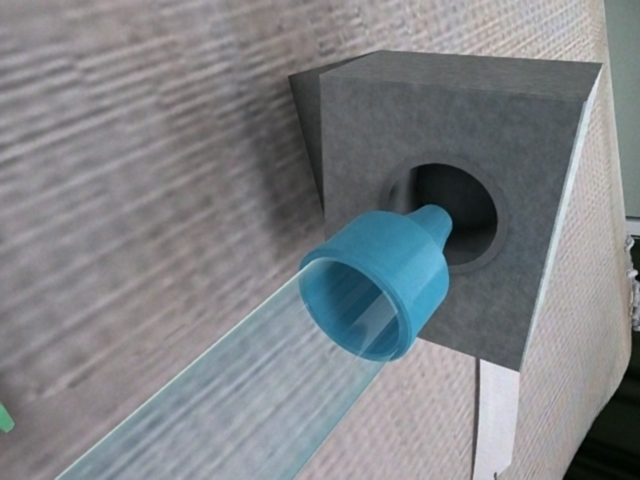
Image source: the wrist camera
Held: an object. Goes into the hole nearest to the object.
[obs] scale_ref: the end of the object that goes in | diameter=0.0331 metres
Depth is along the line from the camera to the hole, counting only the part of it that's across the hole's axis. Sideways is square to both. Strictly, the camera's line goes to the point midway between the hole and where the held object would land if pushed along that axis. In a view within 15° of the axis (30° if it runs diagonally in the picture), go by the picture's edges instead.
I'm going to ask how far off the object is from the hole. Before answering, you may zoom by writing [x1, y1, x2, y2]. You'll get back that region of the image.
[190, 90, 570, 470]
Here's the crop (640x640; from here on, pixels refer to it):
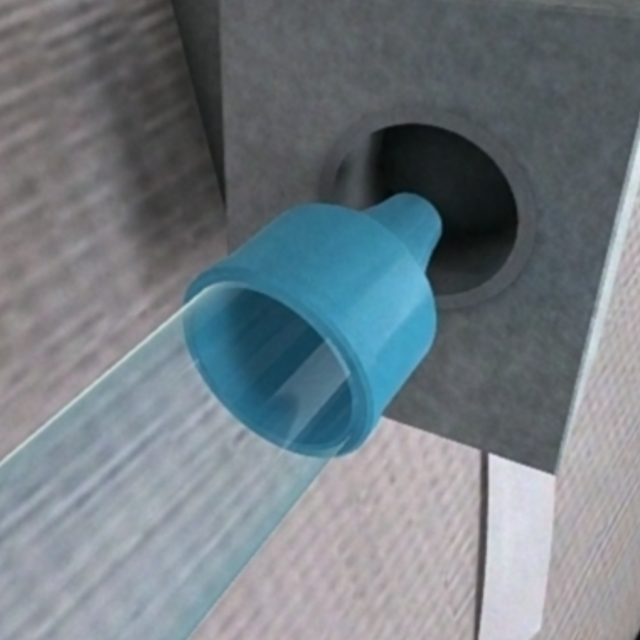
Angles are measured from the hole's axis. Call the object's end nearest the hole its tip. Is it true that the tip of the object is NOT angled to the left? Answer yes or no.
yes
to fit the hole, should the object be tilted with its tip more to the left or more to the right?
left
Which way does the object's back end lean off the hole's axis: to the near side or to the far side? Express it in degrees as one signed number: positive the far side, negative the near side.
8
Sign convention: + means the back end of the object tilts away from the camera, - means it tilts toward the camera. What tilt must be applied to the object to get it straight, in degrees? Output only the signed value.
-8
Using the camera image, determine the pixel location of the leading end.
[414, 218]
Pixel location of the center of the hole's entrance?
[420, 213]
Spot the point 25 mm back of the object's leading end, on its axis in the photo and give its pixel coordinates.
[346, 288]
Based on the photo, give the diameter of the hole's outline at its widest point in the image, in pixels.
192
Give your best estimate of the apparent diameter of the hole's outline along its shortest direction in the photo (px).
163
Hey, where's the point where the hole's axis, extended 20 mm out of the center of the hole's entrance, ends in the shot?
[380, 263]
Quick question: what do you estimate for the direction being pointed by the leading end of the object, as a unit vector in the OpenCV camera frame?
[0.61, -0.50, 0.62]
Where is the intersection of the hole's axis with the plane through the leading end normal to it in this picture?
[417, 217]
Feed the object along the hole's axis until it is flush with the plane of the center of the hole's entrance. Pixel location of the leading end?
[417, 214]
